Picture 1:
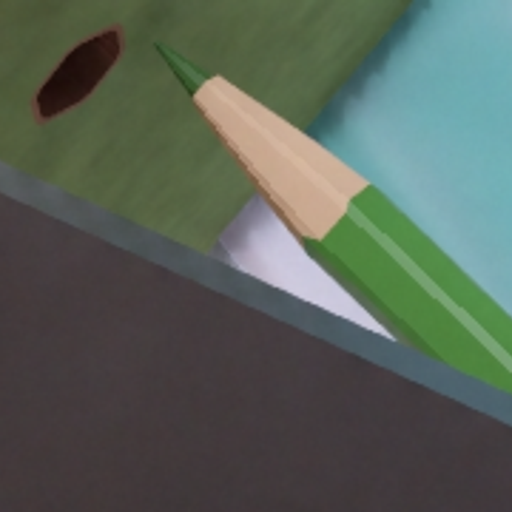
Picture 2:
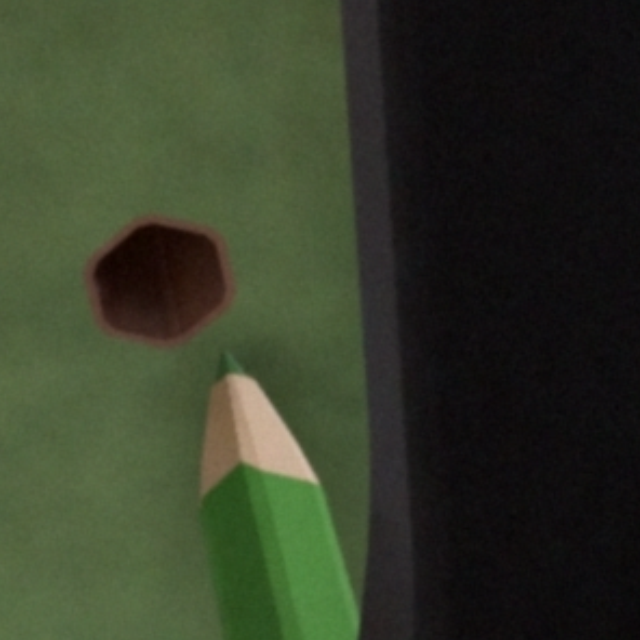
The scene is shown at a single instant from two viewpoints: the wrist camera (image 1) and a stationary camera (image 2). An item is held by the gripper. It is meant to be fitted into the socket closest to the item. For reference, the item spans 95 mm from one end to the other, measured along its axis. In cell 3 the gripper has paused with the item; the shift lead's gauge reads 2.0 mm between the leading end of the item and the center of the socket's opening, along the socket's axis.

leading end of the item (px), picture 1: (156, 42)
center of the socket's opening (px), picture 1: (79, 74)
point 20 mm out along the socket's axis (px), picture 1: (271, 253)
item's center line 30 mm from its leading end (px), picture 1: (433, 308)
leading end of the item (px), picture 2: (224, 354)
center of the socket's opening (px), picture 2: (159, 282)
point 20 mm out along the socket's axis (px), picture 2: (191, 446)
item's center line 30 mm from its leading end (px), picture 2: (288, 620)
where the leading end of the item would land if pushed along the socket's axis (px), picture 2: (221, 339)
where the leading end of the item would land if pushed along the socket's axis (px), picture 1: (137, 25)

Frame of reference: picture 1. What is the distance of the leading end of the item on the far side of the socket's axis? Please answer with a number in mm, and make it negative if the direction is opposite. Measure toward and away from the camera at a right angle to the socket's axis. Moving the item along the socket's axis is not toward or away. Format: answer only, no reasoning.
1.8

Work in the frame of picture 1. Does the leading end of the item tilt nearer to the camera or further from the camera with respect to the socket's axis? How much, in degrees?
further, 1 degree

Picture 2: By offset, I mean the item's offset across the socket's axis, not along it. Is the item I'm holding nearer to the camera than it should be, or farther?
It's farther than it should be.

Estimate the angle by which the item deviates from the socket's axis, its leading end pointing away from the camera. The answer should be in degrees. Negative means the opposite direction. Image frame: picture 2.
1
